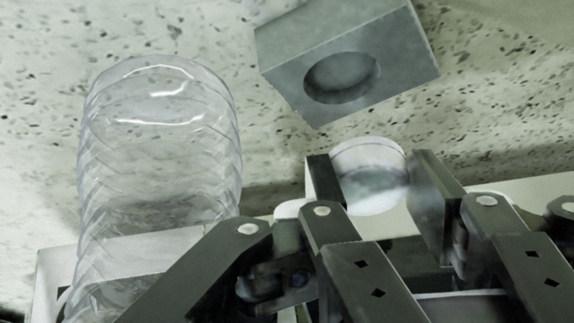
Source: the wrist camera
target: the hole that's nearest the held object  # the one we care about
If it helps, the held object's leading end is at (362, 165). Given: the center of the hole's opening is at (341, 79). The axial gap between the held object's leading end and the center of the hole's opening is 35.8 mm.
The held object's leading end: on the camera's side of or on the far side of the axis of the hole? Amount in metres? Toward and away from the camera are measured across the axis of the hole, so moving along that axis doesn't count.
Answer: far side, 0.0021 m
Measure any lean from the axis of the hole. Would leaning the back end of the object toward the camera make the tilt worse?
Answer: Yes
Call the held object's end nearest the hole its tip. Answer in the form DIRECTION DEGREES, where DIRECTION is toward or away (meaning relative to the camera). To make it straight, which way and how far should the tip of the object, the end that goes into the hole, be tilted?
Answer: toward 12
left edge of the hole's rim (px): (303, 89)
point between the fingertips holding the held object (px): (366, 179)
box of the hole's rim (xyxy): [303, 51, 380, 104]
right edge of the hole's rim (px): (381, 69)
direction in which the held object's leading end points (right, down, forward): [-0.08, -0.73, 0.68]
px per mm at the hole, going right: 2.8
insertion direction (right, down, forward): [-0.13, -0.84, 0.52]
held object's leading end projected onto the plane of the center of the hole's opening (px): (343, 82)
